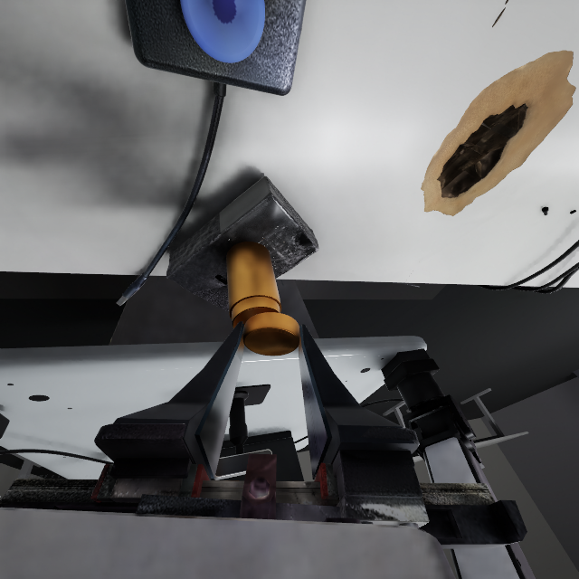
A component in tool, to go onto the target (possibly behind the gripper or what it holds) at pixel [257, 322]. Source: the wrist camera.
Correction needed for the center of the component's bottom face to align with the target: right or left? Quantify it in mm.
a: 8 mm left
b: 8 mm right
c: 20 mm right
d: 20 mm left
a

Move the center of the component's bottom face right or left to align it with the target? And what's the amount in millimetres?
left, 8 mm

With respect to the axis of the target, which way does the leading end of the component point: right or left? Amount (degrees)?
right, 11°

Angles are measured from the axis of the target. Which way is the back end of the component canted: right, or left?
It's canted left.
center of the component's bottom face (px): (272, 328)
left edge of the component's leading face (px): (245, 328)
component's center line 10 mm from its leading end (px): (271, 342)
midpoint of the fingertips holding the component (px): (272, 327)
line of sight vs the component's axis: 57°
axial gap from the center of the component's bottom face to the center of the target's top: 6 mm
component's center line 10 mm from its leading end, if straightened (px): (274, 342)
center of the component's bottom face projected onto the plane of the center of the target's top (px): (270, 320)
